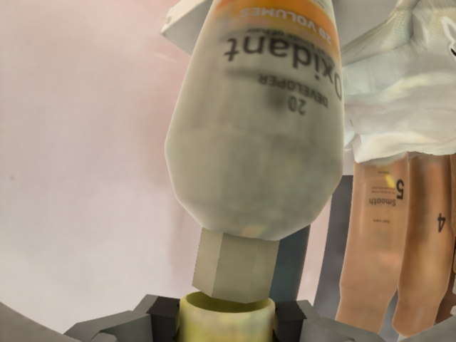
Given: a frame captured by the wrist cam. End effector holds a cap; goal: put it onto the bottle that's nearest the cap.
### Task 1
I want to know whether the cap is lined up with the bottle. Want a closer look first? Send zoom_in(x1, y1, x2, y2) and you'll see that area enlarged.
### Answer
zoom_in(140, 192, 290, 342)
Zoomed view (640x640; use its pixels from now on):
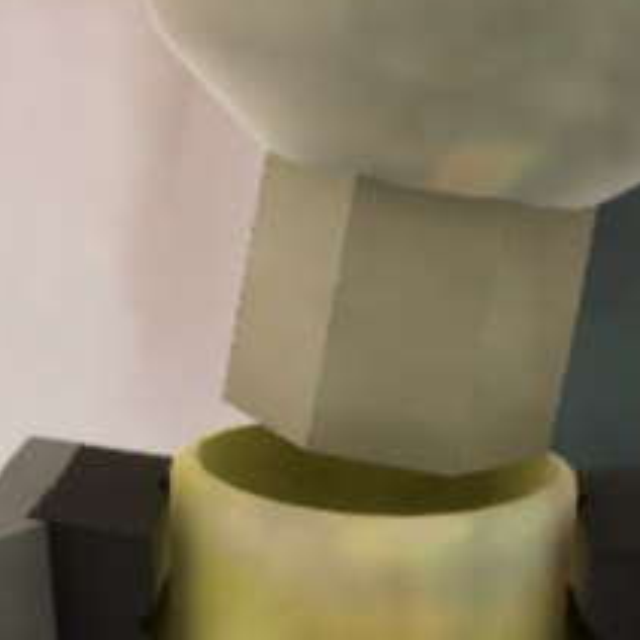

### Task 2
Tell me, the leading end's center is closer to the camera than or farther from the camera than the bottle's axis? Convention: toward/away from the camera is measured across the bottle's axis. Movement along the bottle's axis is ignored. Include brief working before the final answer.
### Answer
Leading end at [375, 459], bottle at [387, 414]
Gap along the axis ≈ 3.8 mm
Pushed straight on, it lands at [383, 419]
Its miss has a component of 5.5 px closer to the camera
Scale that way ≈ 3.34 px/mm
Offset = 5.5 / 3.34 = 1.6 mm
Answer: closer

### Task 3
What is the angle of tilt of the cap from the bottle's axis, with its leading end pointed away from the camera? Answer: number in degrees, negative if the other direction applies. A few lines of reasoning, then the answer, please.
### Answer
Leading end at [375, 459]
10 mm back along its center line: [369, 565]
If it were straight, that would be at [354, 560]
The difference has a component of 2.8 px closer to the camera
At about 4.72 px/mm, that's 2.8 / 4.72 = 0.6 mm
Its rear end leans asin(0.6 / 10) = 3° that way, so its leading end points farther from the camera
Answer: 3

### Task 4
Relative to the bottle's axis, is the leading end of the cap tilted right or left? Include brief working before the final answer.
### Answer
Leading end at [375, 459]
10 mm back along its center line: [369, 565]
If it were straight, that would be at [354, 560]
The difference has a component of 15.4 px right
At about 11.74 px/mm, that's 15.4 / 11.74 = 1.3 mm
Its rear end leans asin(1.3 / 10) = 7° that way, so its leading end points left
Answer: left

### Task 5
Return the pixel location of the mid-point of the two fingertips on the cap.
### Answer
[369, 526]

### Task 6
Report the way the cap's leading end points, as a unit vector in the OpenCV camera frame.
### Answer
[0.05, -0.96, 0.28]
